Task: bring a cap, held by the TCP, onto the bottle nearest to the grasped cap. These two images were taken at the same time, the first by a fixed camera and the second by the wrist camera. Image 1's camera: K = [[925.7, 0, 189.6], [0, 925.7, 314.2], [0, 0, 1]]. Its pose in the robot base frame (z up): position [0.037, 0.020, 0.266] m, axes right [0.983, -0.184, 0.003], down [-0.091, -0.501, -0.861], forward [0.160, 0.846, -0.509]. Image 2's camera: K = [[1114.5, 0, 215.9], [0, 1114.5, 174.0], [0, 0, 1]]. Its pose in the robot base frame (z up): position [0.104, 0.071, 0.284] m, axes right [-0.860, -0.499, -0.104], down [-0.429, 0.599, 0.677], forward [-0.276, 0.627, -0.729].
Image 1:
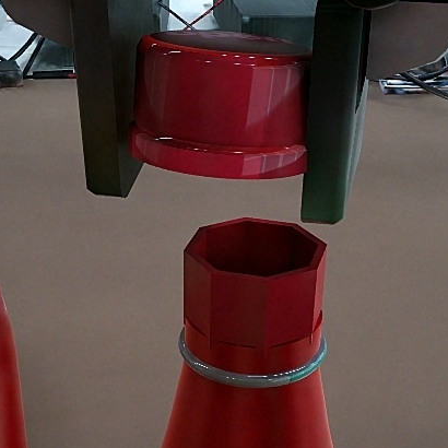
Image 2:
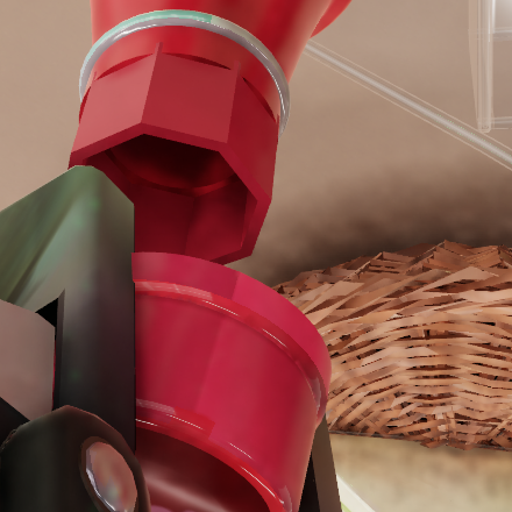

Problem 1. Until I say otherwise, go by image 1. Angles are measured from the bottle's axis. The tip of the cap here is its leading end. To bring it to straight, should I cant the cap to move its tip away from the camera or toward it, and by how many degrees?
Tip away from the camera, 8°

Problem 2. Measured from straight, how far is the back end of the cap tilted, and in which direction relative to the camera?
8°, away from the camera

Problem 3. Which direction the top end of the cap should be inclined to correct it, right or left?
It should be inclined to the left.

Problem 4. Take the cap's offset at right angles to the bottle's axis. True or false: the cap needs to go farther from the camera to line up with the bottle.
True

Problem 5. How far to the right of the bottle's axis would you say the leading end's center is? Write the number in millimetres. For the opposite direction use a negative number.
-6

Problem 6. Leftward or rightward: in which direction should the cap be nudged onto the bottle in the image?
Rightward

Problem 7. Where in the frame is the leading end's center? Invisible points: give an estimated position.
(220, 155)

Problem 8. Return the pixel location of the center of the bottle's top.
(255, 247)

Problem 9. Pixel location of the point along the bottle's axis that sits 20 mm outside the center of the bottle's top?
(260, 132)

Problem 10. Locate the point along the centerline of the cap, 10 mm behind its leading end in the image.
(226, 90)

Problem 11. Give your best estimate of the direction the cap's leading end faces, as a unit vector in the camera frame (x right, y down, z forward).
[-0.08, 0.92, 0.39]

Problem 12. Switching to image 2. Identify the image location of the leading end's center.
(191, 347)

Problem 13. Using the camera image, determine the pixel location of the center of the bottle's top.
(163, 206)

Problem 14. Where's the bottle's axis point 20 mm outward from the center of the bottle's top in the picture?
(135, 347)

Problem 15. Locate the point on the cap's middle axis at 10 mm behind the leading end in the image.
(164, 430)

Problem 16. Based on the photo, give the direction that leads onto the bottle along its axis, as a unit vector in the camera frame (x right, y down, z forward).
[0.10, -0.68, 0.73]

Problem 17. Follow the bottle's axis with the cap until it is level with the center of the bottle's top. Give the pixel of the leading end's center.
(208, 233)

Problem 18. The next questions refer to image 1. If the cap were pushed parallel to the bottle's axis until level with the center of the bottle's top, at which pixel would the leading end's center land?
(218, 248)

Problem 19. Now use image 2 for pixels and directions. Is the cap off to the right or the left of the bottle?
It's off to the right.

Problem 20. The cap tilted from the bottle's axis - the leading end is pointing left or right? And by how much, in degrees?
8° right

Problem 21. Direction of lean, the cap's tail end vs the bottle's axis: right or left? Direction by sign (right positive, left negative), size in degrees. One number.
-8
